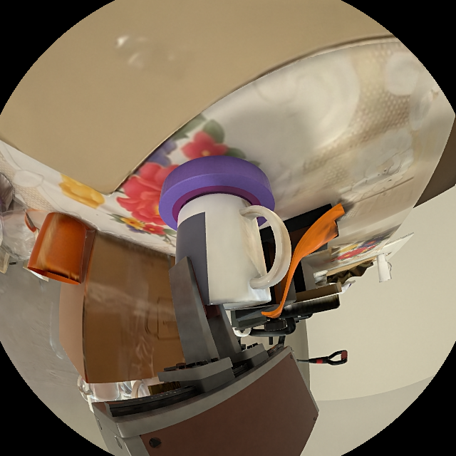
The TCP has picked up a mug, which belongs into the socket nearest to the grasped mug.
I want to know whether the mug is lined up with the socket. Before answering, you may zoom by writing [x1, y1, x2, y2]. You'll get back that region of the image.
[120, 120, 340, 340]
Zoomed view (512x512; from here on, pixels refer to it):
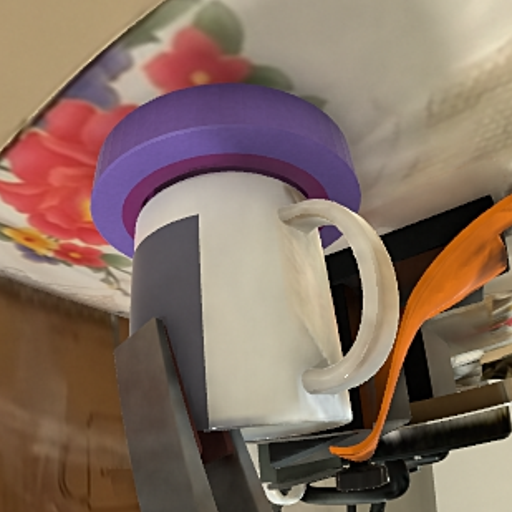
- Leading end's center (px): [225, 223]
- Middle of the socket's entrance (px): [226, 222]
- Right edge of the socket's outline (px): [312, 218]
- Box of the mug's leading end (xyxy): [142, 169, 307, 262]
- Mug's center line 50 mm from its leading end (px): [233, 327]
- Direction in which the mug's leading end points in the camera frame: [-0.09, -0.87, 0.49]
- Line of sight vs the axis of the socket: 58 degrees
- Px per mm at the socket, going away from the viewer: 1.1
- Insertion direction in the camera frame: [-0.07, -0.89, 0.46]
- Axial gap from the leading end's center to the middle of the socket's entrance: 3.1 mm
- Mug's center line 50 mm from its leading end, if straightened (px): [230, 329]
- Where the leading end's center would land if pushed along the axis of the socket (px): [225, 217]
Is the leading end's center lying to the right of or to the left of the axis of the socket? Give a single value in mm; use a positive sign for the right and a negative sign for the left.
-0.5
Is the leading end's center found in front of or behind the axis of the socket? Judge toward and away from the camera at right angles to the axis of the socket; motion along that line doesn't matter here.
In front
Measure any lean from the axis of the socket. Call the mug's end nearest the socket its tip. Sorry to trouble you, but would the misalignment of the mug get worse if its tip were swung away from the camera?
Yes
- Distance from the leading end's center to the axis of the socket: 3.8 mm
